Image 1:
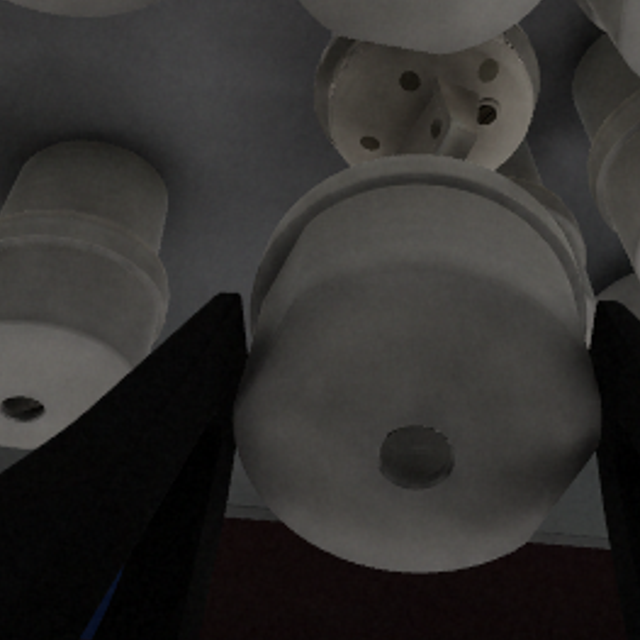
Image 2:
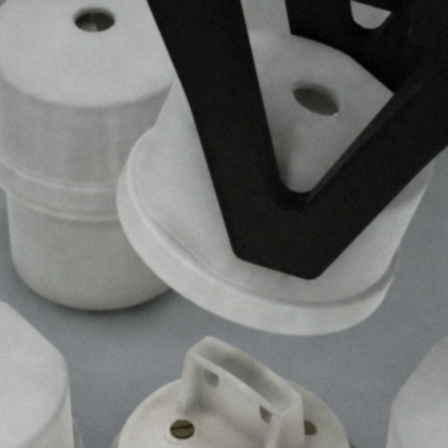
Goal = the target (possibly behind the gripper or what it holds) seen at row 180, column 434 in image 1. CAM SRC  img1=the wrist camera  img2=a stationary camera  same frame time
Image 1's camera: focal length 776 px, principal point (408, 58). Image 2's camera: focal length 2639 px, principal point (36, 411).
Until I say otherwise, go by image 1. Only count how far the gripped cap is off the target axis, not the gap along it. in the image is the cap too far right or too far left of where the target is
too far left

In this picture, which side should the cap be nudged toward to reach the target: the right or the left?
It should be nudged toward the right.

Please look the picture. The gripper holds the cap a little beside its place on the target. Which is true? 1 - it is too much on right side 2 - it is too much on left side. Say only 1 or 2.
2

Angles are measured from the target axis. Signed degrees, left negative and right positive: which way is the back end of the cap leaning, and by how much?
-4°

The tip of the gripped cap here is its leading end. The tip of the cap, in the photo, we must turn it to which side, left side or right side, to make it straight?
left

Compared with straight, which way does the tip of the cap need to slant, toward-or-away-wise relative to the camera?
Toward the camera
